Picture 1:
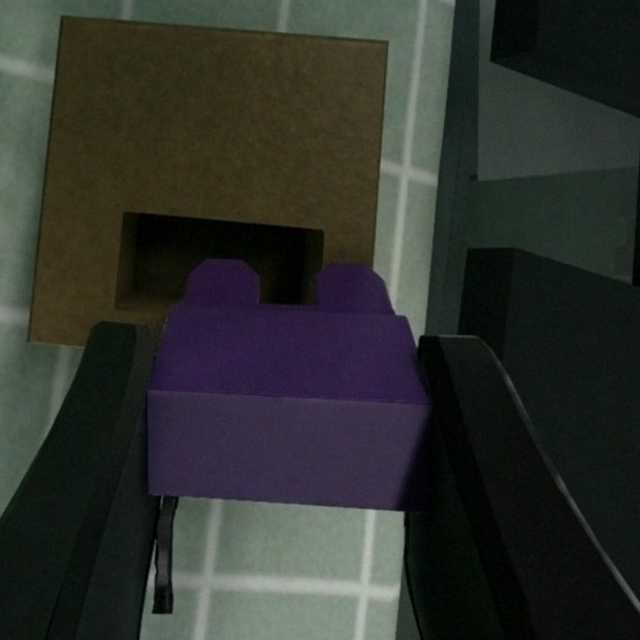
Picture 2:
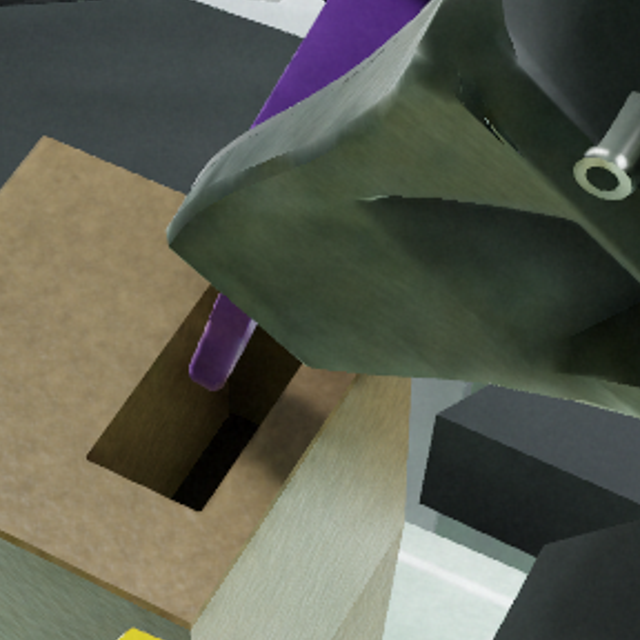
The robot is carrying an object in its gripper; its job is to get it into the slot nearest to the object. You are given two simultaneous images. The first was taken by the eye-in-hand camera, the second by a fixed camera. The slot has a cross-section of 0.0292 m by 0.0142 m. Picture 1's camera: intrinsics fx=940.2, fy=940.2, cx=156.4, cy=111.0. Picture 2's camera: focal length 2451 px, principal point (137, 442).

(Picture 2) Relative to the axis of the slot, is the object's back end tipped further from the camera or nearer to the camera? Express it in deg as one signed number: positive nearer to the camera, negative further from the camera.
11
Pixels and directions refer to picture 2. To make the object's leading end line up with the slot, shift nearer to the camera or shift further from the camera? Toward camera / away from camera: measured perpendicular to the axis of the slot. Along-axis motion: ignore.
Nearer
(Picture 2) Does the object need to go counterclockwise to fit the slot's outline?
No
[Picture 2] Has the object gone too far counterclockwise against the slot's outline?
Yes
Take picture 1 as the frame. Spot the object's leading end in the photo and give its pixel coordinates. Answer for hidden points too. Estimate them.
(285, 273)
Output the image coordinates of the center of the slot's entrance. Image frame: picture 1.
(219, 269)
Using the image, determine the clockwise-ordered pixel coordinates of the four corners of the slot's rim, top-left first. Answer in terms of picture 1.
(123, 211), (324, 229), (317, 330), (113, 309)
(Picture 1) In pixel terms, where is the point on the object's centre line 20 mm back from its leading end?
(285, 330)
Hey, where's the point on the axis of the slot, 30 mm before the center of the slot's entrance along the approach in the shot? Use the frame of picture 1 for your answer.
(219, 286)
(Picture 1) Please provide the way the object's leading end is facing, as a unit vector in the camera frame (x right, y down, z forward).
[0.13, -0.18, 0.98]
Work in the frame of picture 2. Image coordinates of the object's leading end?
(248, 304)
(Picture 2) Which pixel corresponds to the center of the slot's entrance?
(211, 385)
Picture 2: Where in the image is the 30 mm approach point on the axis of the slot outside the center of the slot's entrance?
(200, 206)
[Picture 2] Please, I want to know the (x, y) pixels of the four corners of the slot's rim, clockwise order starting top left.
(222, 266), (335, 315), (200, 513), (84, 458)
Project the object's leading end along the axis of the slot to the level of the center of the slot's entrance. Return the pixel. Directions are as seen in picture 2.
(249, 322)
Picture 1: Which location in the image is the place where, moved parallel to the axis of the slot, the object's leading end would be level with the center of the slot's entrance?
(283, 271)
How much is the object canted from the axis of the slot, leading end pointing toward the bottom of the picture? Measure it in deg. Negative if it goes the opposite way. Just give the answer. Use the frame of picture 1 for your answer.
-16
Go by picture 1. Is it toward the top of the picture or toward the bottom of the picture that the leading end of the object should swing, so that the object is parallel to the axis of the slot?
Down
